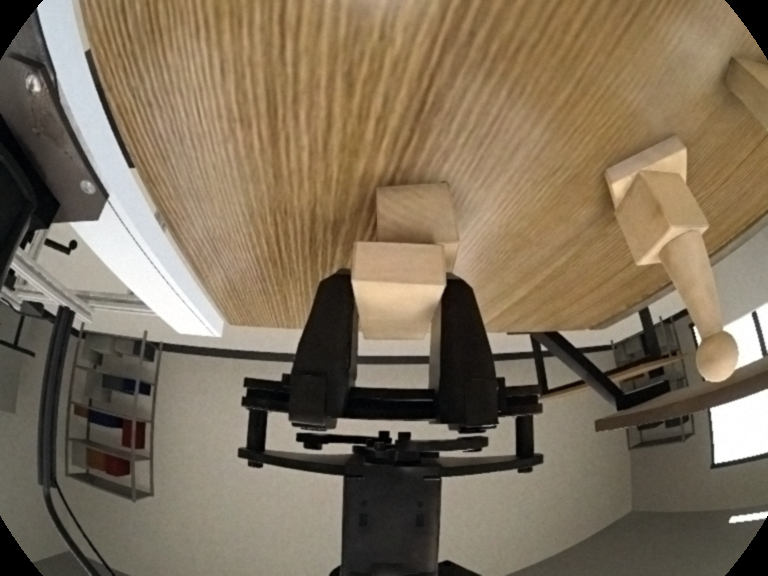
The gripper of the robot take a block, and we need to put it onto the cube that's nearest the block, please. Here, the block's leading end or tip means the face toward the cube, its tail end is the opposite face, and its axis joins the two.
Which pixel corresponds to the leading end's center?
[396, 284]
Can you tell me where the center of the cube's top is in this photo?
[418, 266]
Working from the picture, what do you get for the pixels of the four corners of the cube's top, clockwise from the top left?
[377, 247], [461, 241], [451, 281], [384, 286]
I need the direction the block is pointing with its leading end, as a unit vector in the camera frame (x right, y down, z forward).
[0.03, -0.90, 0.43]
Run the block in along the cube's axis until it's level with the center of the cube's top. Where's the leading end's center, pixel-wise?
[395, 273]
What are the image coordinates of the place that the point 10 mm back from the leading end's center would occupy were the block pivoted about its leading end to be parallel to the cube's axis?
[397, 307]
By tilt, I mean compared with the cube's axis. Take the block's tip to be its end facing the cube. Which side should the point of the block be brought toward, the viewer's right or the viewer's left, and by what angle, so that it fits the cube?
The viewer's left, 4°
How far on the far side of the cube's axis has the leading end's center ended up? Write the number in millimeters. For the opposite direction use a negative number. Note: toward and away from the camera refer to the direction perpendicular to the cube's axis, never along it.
4.8
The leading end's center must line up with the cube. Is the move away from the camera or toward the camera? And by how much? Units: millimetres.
Toward, 4.8 mm
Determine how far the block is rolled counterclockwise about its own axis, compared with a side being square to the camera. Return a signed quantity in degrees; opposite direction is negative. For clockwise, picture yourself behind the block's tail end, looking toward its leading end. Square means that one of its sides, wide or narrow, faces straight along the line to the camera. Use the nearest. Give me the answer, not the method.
-2
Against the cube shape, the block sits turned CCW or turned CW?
CW
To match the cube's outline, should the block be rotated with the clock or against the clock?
against
